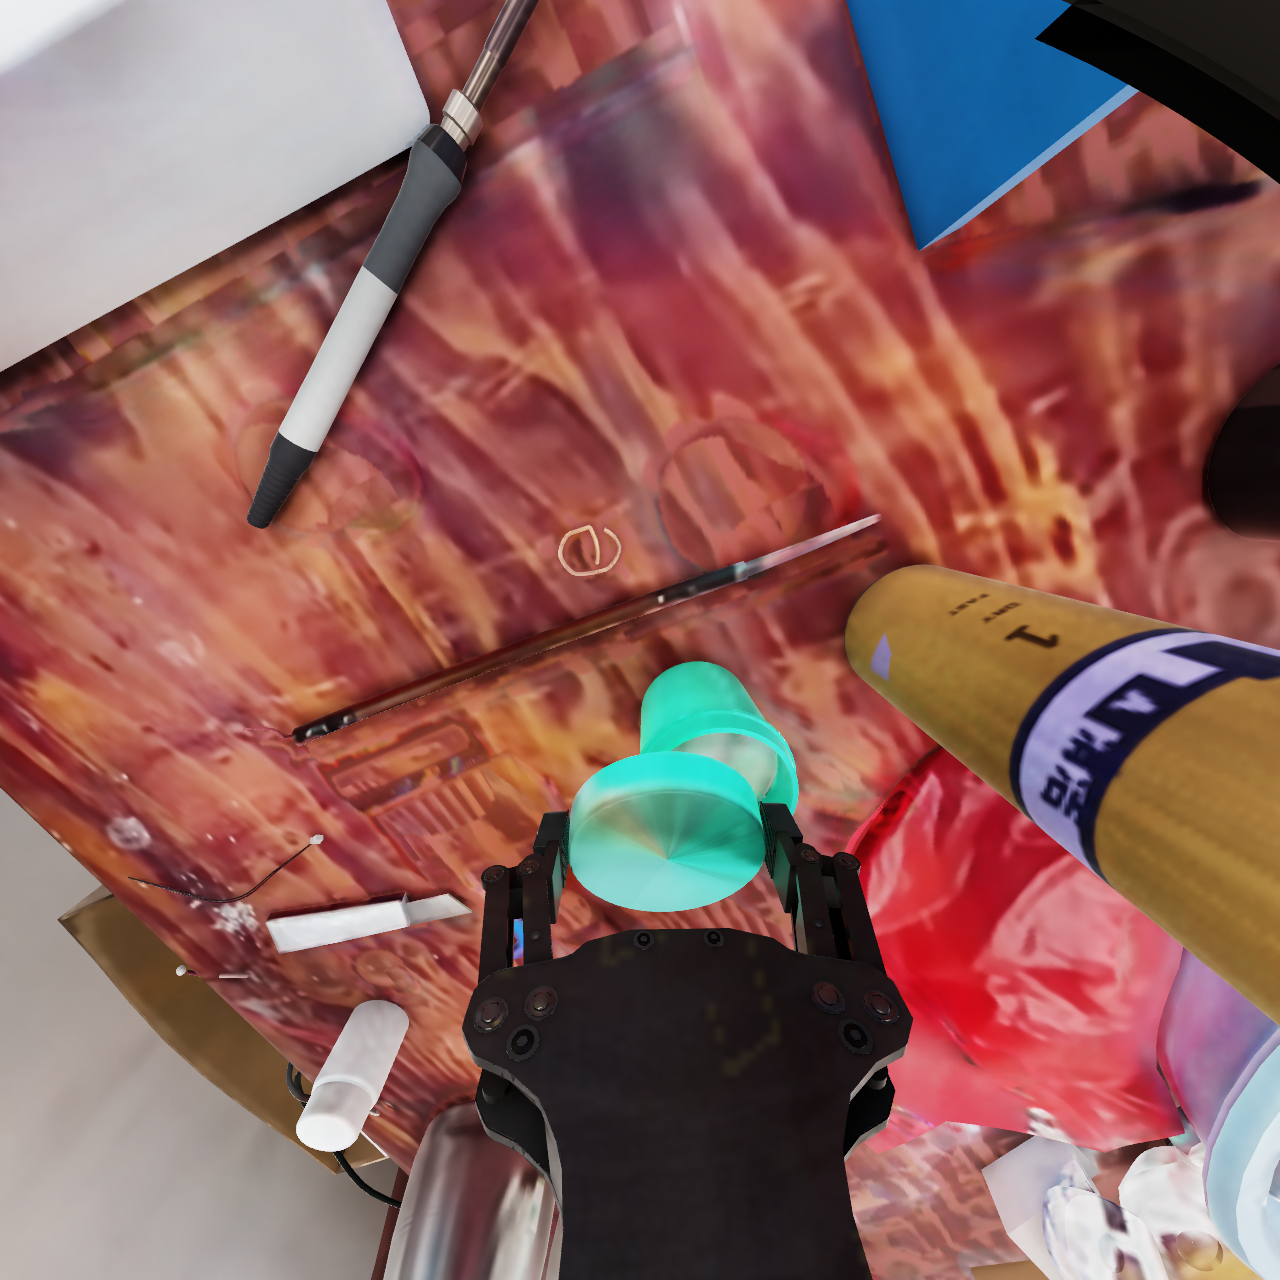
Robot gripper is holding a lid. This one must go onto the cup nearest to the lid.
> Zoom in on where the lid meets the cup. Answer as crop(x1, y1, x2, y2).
crop(470, 670, 880, 1080)
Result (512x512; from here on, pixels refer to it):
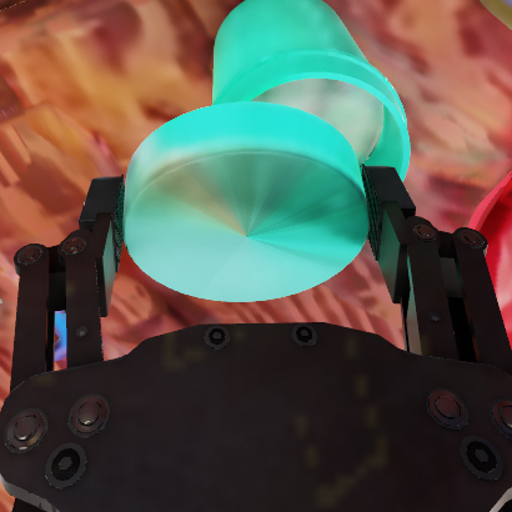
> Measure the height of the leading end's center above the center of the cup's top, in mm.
9.5 mm
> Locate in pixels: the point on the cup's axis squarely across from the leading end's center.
(317, 181)
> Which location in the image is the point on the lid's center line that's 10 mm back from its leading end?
(245, 217)
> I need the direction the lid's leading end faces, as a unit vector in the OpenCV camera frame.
[-0.02, -0.52, 0.85]
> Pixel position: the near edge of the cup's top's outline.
(296, 72)
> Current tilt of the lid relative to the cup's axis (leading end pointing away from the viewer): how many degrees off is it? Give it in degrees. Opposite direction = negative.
-13
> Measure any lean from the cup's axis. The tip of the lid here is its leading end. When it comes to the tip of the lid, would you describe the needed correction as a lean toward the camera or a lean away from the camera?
Away
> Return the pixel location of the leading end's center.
(242, 185)
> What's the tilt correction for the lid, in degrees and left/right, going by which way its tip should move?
2° left
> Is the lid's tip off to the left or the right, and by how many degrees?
The right, 2°
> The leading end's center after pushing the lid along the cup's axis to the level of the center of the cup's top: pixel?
(240, 164)
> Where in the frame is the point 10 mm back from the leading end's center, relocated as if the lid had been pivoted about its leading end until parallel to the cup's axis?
(245, 211)
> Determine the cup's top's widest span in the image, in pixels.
199 px
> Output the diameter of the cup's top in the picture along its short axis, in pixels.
166 px
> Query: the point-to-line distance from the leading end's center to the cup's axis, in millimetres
21.2 mm
